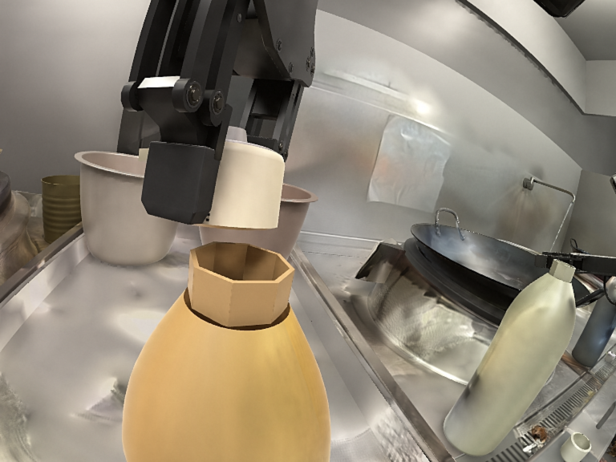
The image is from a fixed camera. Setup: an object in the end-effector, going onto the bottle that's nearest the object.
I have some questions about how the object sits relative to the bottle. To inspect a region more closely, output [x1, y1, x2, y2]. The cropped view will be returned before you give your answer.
[80, 90, 310, 320]
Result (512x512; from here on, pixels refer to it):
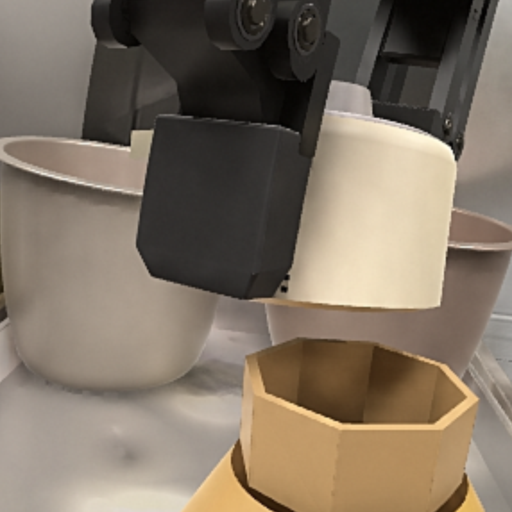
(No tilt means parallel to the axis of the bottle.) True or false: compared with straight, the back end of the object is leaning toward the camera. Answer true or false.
false
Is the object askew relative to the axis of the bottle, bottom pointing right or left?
Right
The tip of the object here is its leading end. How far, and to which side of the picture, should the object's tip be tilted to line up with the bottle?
1.9° to the left
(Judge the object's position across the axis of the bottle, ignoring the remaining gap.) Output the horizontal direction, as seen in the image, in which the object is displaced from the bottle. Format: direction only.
left
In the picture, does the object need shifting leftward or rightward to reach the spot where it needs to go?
It needs shifting rightward.
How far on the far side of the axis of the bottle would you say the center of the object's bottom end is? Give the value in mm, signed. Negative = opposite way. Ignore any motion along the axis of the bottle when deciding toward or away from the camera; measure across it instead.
11.8
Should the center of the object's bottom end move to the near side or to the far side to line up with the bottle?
Near side
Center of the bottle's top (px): x=360, y=378
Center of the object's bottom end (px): x=312, y=298
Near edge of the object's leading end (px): x=302, y=312
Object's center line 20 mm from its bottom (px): x=330, y=160
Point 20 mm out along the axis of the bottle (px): x=384, y=227
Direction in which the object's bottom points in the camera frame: [-0.13, 0.99, 0.08]
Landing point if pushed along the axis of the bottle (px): x=307, y=340
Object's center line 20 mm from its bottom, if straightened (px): x=333, y=160
